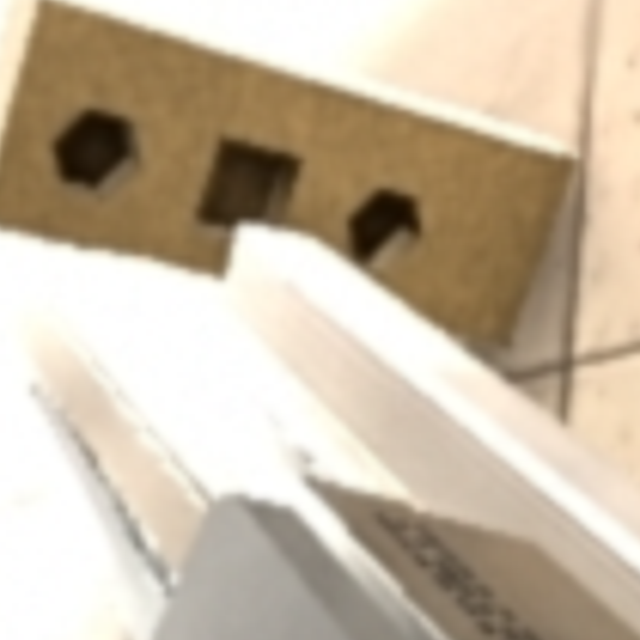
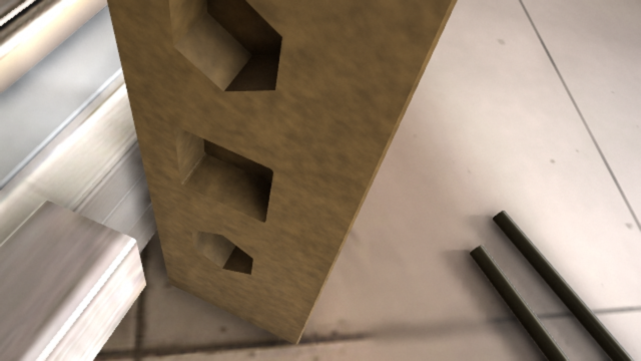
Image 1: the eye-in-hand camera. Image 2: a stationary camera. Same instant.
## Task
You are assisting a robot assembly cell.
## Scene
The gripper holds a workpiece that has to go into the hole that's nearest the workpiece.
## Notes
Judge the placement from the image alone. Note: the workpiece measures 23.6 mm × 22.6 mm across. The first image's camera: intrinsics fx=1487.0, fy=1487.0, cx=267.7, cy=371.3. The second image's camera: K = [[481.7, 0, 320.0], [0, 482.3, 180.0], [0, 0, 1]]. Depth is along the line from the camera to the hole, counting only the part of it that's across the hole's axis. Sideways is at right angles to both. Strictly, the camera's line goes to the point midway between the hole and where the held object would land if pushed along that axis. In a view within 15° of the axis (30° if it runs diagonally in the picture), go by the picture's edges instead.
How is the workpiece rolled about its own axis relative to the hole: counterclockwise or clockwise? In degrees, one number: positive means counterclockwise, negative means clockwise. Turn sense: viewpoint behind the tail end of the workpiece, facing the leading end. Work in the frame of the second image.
2
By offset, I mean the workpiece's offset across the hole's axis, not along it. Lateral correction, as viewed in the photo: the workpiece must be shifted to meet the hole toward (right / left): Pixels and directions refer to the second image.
Right
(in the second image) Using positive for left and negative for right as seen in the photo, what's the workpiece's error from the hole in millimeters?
+15.1 mm
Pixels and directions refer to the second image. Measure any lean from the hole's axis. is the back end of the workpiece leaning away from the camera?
no
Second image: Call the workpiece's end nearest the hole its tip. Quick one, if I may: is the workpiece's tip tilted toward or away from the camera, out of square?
Away
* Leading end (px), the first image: [266, 272]
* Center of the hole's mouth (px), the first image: [248, 193]
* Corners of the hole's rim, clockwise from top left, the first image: [221, 135], [304, 158], [274, 249], [191, 229]
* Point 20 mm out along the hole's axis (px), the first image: [273, 210]
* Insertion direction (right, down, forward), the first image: [-0.36, -0.35, 0.86]
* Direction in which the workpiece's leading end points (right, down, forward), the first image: [-0.30, -0.32, 0.90]
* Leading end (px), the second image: [98, 245]
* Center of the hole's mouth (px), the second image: [222, 177]
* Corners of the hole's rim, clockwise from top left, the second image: [173, 125], [273, 170], [265, 223], [180, 184]
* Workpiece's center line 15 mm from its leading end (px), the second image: [54, 297]
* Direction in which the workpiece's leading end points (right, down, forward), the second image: [0.35, -0.69, 0.64]
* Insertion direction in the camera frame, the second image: [0.38, -0.72, 0.58]
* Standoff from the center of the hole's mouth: 32.6 mm
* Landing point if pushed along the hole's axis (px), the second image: [173, 151]
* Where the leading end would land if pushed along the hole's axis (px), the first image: [226, 241]
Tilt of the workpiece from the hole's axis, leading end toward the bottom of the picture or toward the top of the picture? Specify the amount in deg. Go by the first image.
2° down
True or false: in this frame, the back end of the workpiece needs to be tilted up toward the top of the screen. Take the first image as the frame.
False
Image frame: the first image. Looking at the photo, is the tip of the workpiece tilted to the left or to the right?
To the right.
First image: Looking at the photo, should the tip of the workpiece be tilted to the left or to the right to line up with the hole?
To the left.
